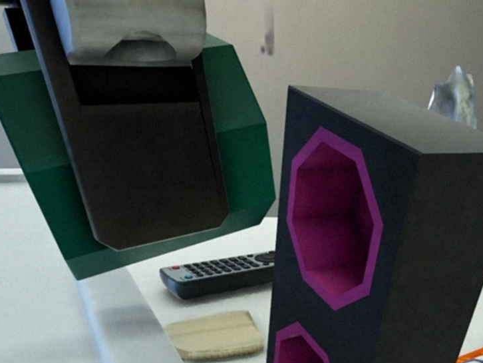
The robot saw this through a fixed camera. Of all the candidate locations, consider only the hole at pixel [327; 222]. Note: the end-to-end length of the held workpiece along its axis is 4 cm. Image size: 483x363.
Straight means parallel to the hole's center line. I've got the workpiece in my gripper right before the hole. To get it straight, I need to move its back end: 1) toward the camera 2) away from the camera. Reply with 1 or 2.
1

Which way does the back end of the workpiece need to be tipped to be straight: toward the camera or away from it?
The back end needs to be tipped toward the camera.

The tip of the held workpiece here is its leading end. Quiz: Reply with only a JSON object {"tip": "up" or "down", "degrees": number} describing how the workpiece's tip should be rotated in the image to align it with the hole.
{"tip": "down", "degrees": 11}

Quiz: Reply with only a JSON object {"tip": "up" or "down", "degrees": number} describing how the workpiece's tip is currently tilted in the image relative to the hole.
{"tip": "up", "degrees": 11}

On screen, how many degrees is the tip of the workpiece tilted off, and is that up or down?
11°, up

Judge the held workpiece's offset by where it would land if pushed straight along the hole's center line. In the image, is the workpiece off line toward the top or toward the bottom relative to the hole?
Toward the top

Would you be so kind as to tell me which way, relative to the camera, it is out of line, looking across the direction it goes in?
Toward the camera

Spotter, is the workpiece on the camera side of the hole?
Yes
